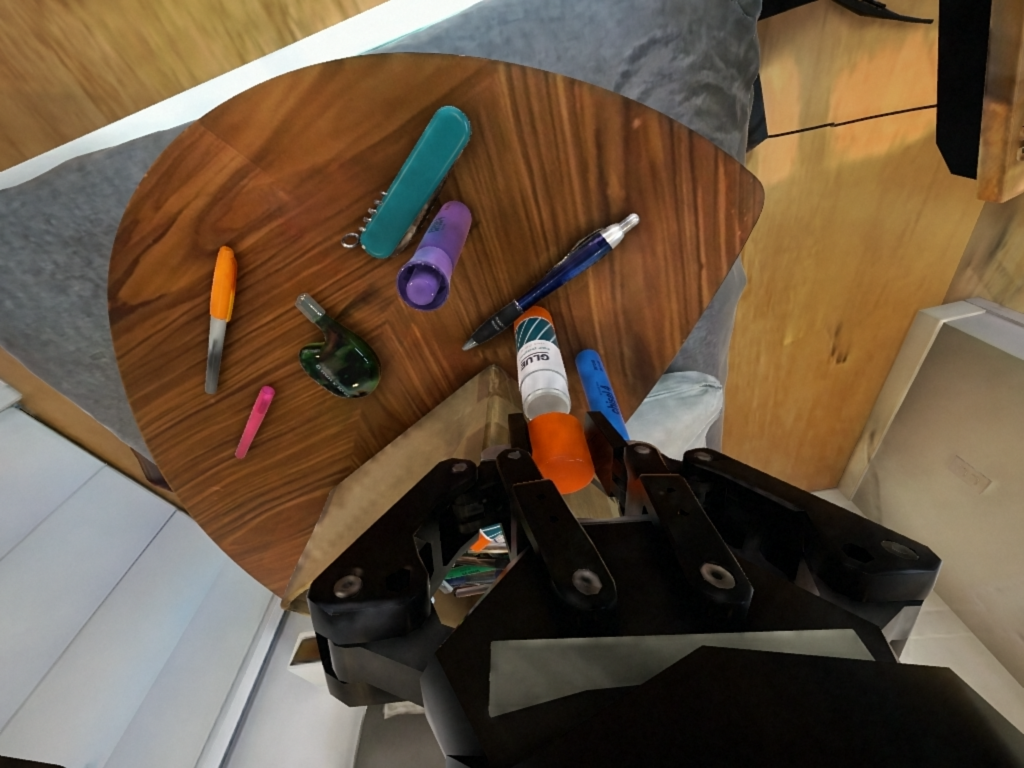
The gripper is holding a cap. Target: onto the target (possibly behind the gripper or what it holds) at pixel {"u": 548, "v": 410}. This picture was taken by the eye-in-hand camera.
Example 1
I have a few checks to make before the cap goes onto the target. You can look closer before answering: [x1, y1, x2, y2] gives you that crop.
[490, 360, 620, 490]
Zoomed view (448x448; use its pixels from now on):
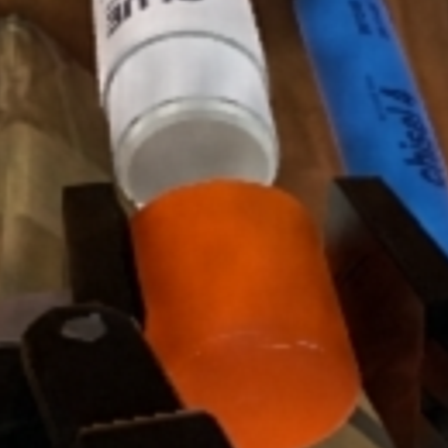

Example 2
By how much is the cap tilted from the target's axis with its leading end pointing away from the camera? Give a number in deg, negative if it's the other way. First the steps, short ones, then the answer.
Leading end at (215, 248)
20 mm back along its center line: (238, 371)
If it were straight, that would be at (232, 361)
The difference has a component of 11.6 px further from the camera
At about 5.45 px/mm, that's 11.6 / 5.45 = 2.1 mm
Its tail end leans asin(2.1 / 20) = 6° that way, so its leading end points nearer to the camera
=> -6

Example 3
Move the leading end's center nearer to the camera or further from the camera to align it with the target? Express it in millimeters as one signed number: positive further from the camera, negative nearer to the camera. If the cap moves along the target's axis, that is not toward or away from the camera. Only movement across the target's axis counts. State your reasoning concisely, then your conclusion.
Leading end at (215, 248), target at (199, 173)
Gap along the axis ≈ 17.4 mm
Pushed straight on, it lands at (202, 165)
Its miss has a component of 7.9 px nearer to the camera
Scale that way ≈ 5.19 px/mm
Offset = 7.9 / 5.19 = 1.5 mm
=> 1.5
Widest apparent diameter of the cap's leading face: 205 px
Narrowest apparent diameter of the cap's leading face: 130 px
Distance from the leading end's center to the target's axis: 1.6 mm
